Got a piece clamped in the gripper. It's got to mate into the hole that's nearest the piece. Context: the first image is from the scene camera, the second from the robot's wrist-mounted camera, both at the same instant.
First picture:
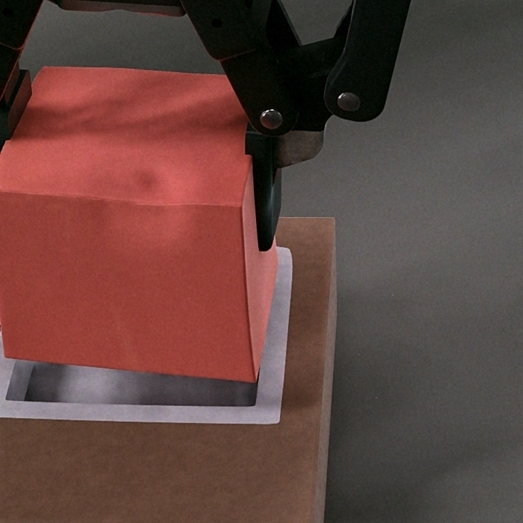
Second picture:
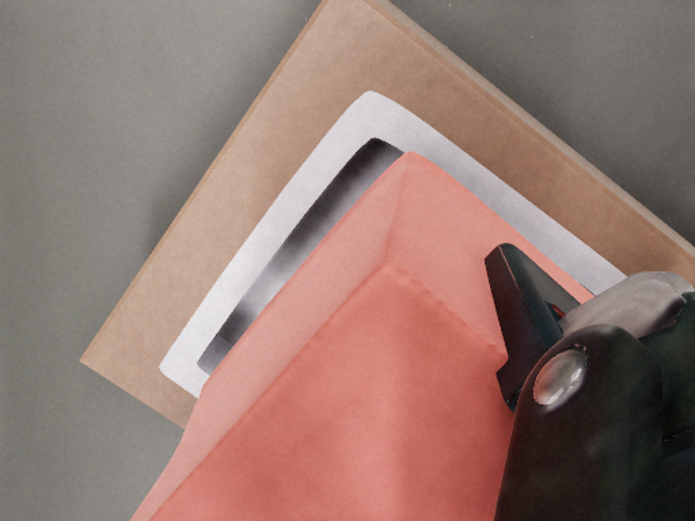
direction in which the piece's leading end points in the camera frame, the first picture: [-0.01, 0.81, 0.58]
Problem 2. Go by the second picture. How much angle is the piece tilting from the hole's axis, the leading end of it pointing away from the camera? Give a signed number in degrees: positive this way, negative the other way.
5
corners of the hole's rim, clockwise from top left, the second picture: (373, 124), (621, 315), (412, 513), (190, 364)
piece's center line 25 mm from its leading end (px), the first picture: (147, 226)
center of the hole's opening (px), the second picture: (395, 341)
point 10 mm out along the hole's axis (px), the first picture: (141, 298)
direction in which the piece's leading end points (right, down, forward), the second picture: [0.11, -0.29, 0.95]
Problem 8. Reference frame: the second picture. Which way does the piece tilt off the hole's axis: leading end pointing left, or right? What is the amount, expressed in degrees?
1° right
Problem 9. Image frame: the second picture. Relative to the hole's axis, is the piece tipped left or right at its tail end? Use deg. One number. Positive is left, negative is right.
1
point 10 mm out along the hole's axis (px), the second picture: (393, 365)
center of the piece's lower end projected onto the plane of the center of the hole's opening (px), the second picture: (418, 341)
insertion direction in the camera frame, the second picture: [0.10, -0.37, 0.92]
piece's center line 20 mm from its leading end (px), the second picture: (415, 424)
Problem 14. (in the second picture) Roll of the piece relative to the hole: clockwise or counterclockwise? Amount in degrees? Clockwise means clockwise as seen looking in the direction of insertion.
3° clockwise
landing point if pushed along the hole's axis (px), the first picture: (153, 335)
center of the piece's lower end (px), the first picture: (149, 302)
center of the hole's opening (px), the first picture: (144, 326)
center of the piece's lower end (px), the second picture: (417, 370)
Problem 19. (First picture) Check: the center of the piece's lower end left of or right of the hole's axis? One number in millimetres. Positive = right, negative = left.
2.3
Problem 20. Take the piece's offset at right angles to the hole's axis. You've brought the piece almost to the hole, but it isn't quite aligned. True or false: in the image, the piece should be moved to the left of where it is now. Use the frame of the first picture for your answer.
True
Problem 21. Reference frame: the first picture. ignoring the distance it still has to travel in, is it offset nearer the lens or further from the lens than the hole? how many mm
nearer the lens, 4.2 mm
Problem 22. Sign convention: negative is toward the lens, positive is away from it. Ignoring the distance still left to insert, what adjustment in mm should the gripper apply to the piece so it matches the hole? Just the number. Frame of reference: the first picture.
4.2
